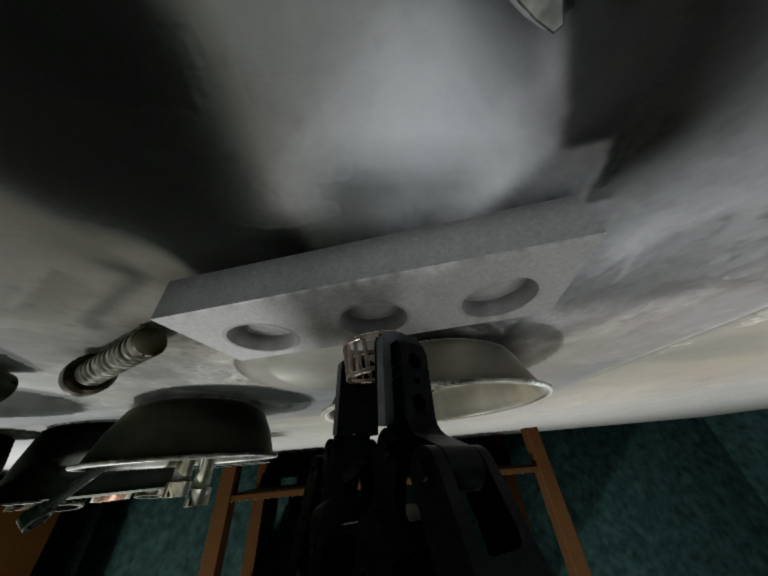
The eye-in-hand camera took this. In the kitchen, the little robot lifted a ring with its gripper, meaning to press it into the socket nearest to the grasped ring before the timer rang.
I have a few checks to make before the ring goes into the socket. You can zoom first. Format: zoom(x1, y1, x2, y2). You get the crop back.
zoom(290, 250, 430, 390)
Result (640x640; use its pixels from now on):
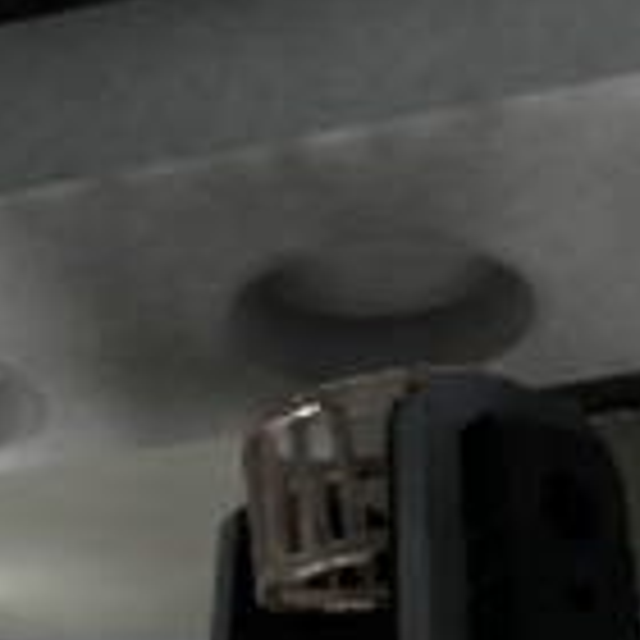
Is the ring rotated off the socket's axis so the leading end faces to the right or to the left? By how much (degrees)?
Left, 6°
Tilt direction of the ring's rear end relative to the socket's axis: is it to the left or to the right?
Right
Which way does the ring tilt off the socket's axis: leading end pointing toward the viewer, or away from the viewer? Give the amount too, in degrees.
Toward, 5°
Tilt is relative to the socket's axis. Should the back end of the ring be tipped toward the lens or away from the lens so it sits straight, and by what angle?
Toward the lens, 5°
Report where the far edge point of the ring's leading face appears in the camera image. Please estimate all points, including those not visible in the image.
(384, 458)
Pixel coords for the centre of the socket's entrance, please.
(382, 322)
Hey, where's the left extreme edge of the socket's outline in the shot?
(224, 332)
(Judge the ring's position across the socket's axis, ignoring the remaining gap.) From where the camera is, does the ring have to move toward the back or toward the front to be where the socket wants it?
front
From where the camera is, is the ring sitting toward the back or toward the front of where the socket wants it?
back
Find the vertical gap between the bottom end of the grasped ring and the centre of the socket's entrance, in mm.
12 mm
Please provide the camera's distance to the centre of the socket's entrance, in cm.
14.0 cm
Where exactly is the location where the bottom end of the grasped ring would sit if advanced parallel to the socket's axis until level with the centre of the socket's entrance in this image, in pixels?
(378, 330)
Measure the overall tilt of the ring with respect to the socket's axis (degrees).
8°
